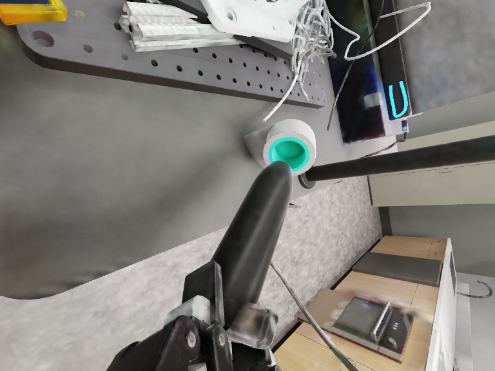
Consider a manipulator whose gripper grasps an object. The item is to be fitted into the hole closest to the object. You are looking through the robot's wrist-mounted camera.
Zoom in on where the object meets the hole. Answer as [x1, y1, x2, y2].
[150, 90, 370, 310]
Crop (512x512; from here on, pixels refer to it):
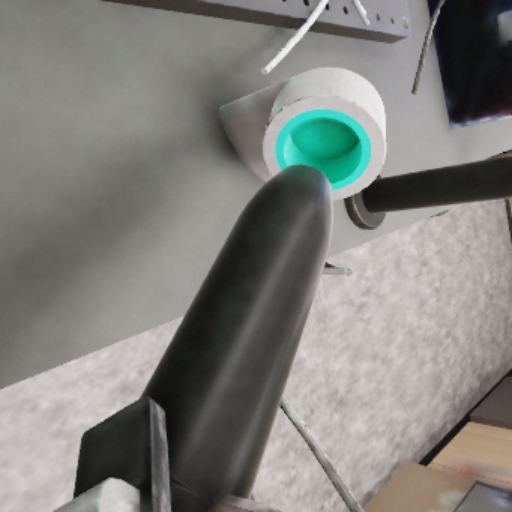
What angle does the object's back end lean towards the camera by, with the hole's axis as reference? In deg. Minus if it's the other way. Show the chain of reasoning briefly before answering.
Leading end at (304, 185)
50 mm back along its center line: (270, 264)
If it were straight, that would be at (290, 261)
The difference has a component of 7.7 px farther from the camera
At about 1.88 px/mm, that's 7.7 / 1.88 = 4.1 mm
Its back end leans asin(4.1 / 50) = 5° that way, so its leading end points closer to the camera
=> -5
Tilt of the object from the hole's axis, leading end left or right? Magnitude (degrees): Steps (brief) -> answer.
Leading end at (304, 185)
50 mm back along its center line: (270, 264)
If it were straight, that would be at (290, 261)
The difference has a component of 19.7 px left
At about 2.66 px/mm, that's 19.7 / 2.66 = 7.4 mm
Its back end leans asin(7.4 / 50) = 9° that way, so its leading end points right
=> 9° right
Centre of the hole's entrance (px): (322, 152)
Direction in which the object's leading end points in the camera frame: [0.37, -0.66, 0.65]
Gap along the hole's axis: 26.9 mm
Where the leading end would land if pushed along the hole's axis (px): (310, 153)
